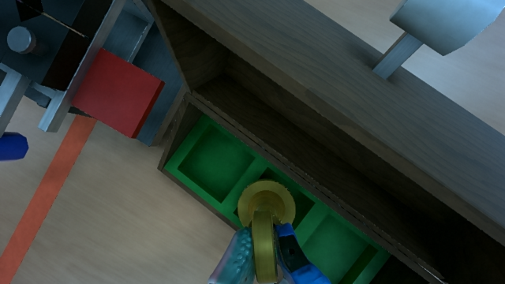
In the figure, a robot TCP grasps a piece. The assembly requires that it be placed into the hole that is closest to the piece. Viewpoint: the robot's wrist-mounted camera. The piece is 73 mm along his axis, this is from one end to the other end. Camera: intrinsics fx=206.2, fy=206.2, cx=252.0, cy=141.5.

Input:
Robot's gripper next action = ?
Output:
Shift the piece 5.1 mm right and 2.1 mm farther from the camera. Then push it straight in.
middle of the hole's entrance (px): (273, 208)
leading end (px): (266, 206)
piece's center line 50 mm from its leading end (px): (265, 235)
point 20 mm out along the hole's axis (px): (274, 217)
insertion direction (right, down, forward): [0.07, 0.02, 1.00]
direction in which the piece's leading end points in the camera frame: [0.08, 0.04, 1.00]
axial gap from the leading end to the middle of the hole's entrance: 3.7 mm
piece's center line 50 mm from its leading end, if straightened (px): (265, 237)
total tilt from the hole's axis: 1.1°
